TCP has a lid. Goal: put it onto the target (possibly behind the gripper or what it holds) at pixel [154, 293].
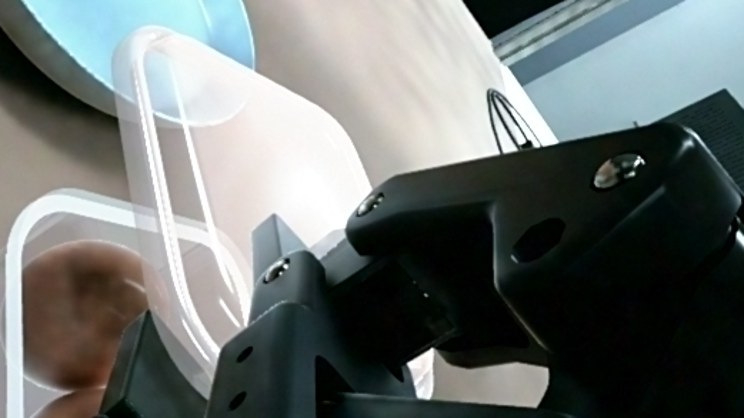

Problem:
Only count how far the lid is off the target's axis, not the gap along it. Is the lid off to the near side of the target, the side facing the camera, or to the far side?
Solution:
far
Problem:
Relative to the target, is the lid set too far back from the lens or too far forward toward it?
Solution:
Too far back from the lens, 6.6 mm.
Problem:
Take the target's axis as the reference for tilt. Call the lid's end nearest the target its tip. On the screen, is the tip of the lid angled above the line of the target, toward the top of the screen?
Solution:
No
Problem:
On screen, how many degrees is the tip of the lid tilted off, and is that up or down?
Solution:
6°, down
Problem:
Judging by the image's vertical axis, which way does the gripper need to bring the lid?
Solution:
Down
